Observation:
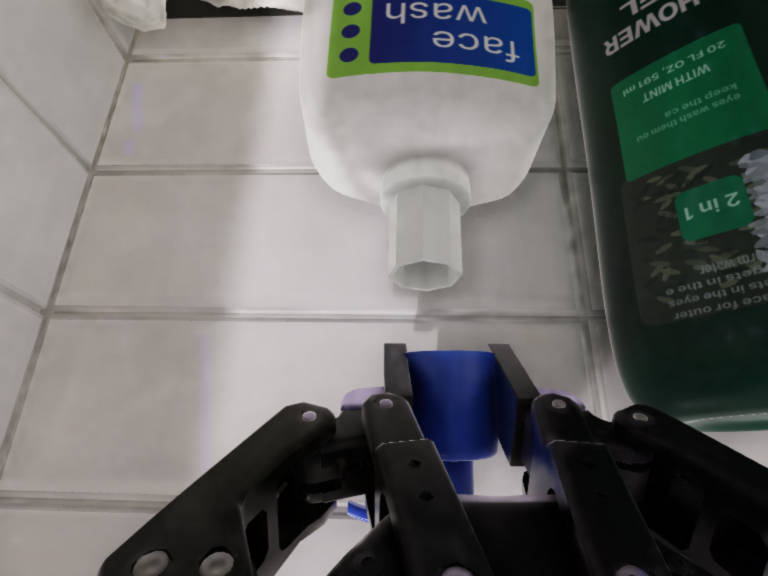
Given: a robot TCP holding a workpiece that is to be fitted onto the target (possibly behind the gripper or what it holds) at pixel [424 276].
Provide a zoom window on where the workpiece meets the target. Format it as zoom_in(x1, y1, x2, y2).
zoom_in(320, 230, 650, 560)
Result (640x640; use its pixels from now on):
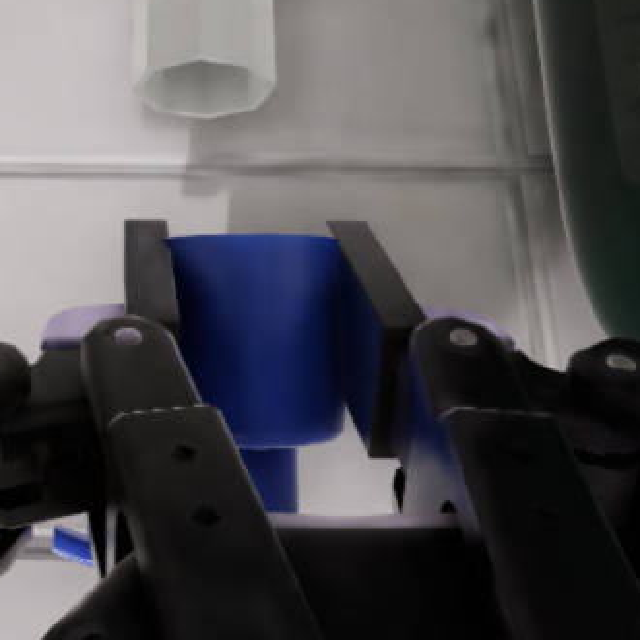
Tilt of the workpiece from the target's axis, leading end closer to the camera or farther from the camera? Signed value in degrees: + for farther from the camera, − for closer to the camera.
-13
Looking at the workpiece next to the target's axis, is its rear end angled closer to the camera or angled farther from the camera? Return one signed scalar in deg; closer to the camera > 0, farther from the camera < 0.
-13
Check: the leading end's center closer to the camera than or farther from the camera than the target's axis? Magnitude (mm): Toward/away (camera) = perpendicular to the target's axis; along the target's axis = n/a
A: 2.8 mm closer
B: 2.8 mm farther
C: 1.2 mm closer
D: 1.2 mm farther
B
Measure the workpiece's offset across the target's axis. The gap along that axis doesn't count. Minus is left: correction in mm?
-7.2 mm
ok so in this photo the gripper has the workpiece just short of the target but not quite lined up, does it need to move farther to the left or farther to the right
farther to the left
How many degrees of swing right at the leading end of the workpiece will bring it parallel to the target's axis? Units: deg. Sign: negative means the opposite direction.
0
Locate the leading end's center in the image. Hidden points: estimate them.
(247, 240)
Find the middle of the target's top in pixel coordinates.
(203, 89)
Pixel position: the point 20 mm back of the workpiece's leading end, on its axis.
(250, 364)
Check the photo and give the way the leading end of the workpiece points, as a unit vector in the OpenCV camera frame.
[0.00, -0.98, 0.19]
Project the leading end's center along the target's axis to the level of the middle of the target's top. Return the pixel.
(244, 95)
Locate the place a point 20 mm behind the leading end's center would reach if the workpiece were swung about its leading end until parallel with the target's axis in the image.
(250, 362)
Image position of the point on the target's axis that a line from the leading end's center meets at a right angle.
(204, 234)
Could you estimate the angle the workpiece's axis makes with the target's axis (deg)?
13
